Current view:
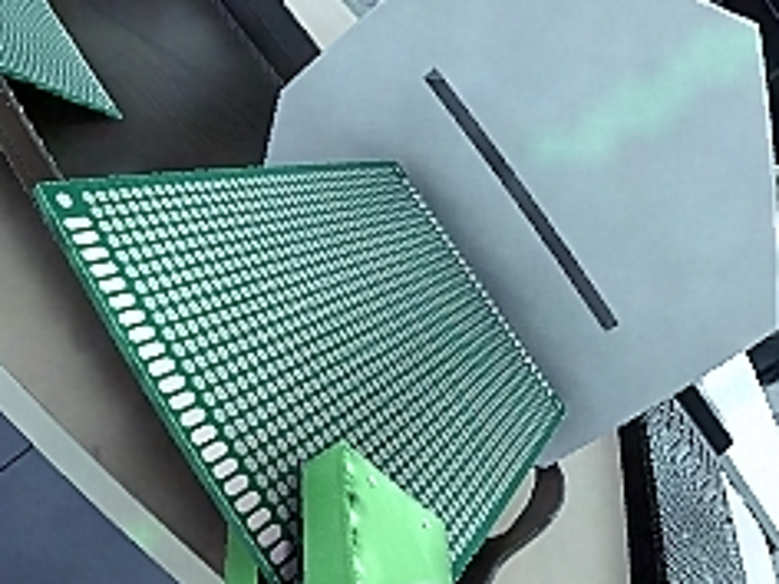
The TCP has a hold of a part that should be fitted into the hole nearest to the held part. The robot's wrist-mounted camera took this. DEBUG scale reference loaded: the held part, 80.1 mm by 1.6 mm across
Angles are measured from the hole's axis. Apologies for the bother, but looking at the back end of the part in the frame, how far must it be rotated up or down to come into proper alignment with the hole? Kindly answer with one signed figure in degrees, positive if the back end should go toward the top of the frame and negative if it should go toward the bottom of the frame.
-2°

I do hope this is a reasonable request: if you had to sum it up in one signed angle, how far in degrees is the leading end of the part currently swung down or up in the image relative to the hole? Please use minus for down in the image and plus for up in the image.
-2°

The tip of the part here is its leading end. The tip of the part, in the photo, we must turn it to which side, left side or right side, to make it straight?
left

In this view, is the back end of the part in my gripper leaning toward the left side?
Yes

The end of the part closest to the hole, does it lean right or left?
It leans right.

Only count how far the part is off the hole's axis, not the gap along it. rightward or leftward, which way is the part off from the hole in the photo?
leftward

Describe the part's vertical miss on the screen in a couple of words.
Too far down
